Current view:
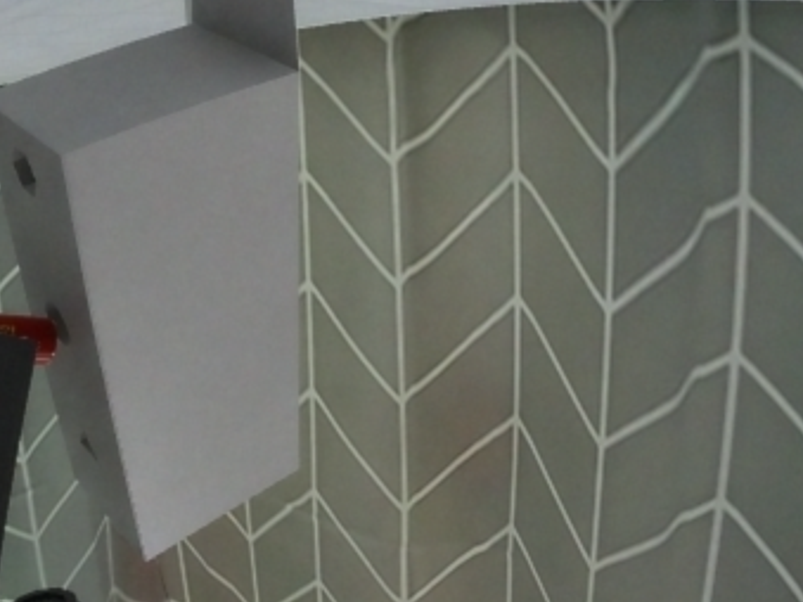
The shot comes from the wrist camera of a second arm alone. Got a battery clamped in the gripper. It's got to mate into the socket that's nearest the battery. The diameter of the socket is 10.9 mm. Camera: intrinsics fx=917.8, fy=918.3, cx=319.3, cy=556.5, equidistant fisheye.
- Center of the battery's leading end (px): (50, 341)
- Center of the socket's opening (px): (57, 323)
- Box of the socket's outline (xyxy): [45, 300, 70, 346]
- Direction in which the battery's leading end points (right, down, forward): [0.75, -0.05, 0.65]
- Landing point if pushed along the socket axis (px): (61, 335)
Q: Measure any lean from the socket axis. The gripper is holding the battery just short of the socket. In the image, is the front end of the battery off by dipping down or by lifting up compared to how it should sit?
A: down
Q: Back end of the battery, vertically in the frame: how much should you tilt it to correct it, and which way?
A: 28°, down
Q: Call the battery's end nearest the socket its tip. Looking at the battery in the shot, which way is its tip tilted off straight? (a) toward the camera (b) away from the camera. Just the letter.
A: b
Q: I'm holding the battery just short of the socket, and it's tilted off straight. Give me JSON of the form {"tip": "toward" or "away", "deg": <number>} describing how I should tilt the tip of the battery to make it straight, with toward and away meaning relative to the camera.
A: {"tip": "toward", "deg": 13}
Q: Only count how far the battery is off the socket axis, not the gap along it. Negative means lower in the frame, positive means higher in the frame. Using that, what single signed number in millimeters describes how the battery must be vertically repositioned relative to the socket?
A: +2.8 mm
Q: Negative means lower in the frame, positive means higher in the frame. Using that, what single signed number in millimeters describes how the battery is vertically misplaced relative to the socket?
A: -2.8 mm
